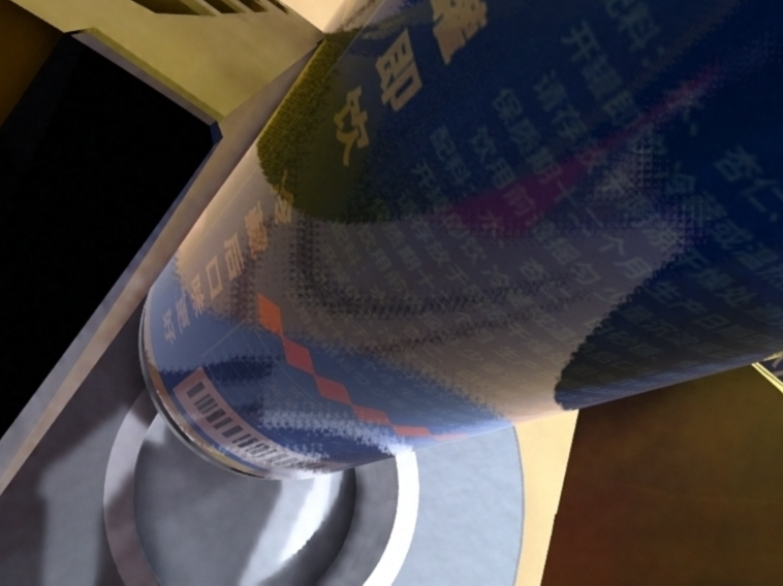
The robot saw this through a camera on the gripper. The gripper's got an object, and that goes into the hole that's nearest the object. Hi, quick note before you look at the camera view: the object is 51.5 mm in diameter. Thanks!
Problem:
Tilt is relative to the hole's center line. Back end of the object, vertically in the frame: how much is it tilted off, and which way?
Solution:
1.7°, up

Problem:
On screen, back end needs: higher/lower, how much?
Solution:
Lower, 1.7°

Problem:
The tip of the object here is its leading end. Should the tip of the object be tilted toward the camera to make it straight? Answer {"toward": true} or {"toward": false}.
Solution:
{"toward": false}

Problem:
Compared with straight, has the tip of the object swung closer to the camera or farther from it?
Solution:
closer

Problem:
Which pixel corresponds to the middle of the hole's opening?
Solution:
[274, 485]

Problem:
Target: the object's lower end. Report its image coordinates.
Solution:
[272, 346]

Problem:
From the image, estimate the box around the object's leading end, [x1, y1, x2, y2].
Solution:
[139, 225, 387, 479]

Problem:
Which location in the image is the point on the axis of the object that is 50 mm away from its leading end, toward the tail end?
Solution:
[402, 256]

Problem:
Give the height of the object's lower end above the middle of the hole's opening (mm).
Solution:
10.3 mm

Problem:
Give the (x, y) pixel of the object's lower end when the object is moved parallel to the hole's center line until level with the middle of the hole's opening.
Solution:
[259, 356]
